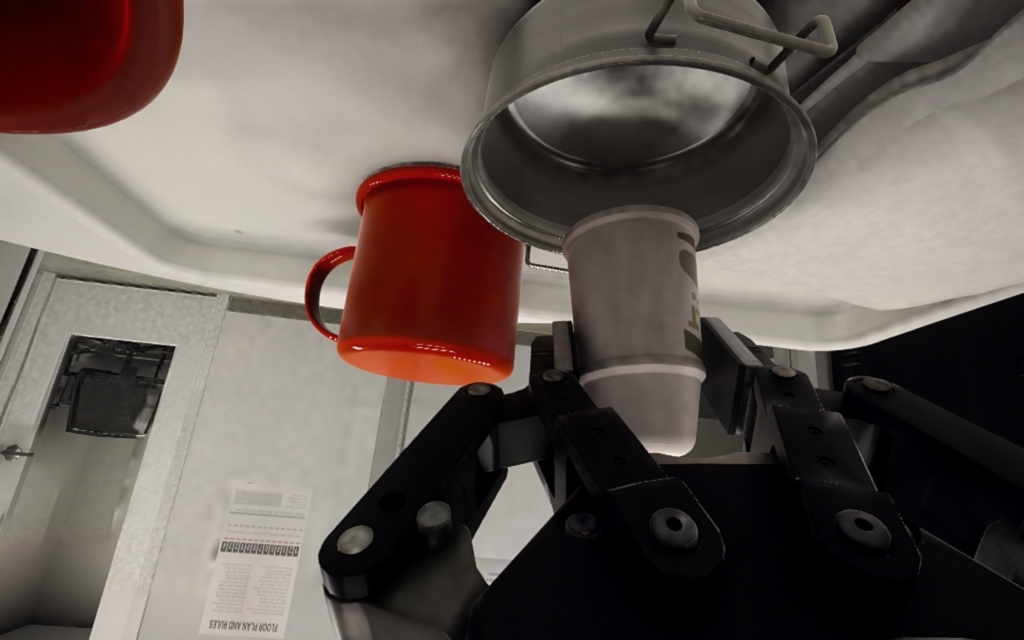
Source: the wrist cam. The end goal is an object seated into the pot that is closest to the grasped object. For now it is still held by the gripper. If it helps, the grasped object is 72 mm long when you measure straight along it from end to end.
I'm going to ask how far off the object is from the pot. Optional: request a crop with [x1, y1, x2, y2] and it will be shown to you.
[350, 0, 970, 620]
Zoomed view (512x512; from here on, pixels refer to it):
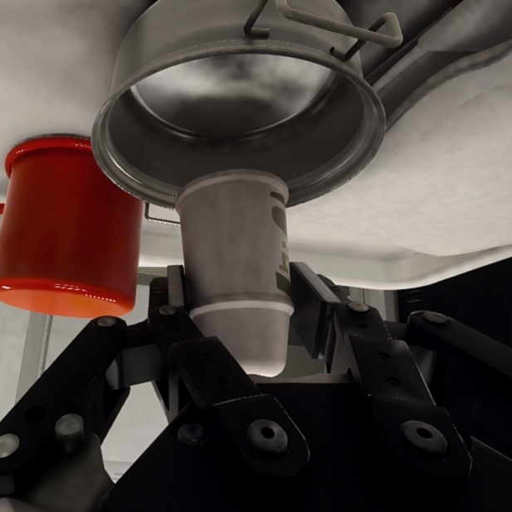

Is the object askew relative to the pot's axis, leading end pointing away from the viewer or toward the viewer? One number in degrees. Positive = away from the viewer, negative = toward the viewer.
+2

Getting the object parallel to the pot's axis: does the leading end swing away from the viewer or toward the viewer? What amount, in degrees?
Toward, 2°

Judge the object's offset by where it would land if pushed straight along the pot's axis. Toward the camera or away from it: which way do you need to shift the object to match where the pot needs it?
Toward

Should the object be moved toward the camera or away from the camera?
toward the camera

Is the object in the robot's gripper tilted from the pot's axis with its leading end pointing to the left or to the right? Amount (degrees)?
Left, 5°

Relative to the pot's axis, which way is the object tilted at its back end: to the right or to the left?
Right

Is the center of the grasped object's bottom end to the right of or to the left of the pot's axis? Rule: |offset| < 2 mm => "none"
none

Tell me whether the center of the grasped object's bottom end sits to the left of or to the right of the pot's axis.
Right

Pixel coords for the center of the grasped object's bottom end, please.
(229, 199)

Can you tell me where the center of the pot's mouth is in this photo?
(226, 158)

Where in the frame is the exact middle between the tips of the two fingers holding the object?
(231, 283)

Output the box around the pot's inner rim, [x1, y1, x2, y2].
[95, 55, 379, 213]

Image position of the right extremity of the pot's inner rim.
(371, 153)

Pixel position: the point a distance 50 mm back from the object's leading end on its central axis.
(239, 316)

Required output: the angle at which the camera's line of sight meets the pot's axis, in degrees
58°

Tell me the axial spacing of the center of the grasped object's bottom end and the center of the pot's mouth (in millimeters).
3.4 mm

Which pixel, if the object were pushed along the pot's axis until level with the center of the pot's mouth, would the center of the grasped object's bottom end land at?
(230, 191)

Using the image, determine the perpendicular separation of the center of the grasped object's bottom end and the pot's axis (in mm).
25.5 mm
